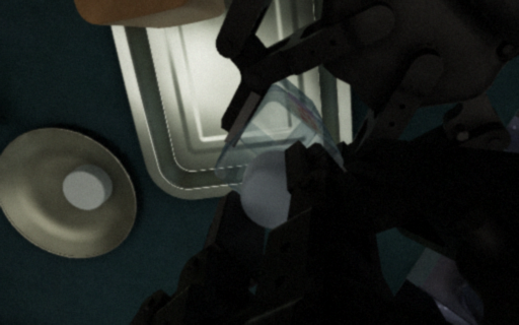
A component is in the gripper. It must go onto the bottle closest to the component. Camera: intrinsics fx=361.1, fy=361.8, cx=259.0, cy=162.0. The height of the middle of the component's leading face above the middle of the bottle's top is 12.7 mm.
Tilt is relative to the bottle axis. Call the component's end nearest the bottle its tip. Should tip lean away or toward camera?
away
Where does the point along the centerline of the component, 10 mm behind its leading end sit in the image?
(276, 192)
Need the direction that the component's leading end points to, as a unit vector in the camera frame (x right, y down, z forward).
[0.05, -0.39, 0.92]
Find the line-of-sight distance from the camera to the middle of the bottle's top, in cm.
16.8 cm
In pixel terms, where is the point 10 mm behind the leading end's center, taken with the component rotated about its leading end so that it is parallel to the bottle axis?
(276, 191)
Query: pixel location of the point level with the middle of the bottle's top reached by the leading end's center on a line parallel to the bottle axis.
(276, 171)
